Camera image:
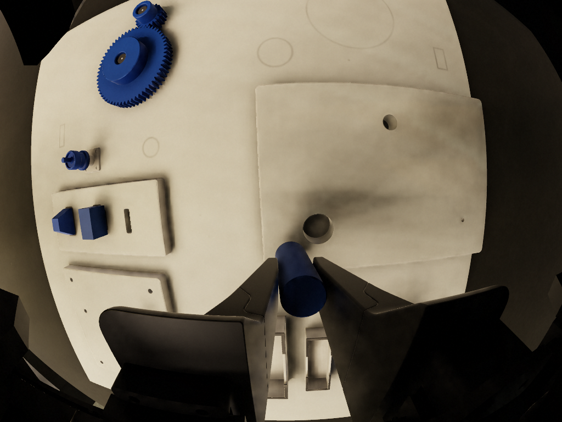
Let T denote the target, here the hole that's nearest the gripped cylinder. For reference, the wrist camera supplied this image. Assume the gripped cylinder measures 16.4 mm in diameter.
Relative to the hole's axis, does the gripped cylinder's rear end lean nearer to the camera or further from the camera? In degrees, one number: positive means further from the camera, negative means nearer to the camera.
-0.2
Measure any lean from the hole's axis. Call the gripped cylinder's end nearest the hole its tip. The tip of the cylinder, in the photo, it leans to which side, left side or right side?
left
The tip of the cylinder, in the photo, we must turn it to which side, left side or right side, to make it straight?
right
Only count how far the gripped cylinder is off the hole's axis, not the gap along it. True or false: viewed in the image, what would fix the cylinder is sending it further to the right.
True
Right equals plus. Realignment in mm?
17 mm
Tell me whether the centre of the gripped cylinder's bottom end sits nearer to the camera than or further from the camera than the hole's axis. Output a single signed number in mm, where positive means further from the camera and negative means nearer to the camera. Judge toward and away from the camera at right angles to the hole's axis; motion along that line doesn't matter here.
10
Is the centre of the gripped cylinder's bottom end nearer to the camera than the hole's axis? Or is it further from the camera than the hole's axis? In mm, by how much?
10 mm further
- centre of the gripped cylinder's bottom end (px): (290, 256)
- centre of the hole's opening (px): (318, 229)
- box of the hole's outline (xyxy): [303, 213, 333, 243]
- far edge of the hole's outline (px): (320, 243)
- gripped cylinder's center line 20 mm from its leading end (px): (294, 269)
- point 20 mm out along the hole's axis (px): (322, 238)
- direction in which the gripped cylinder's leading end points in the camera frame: [-0.06, -0.12, 0.99]
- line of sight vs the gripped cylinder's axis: 18.1 deg
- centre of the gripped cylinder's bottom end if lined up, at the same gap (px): (319, 232)
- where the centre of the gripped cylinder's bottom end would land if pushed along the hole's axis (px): (290, 252)
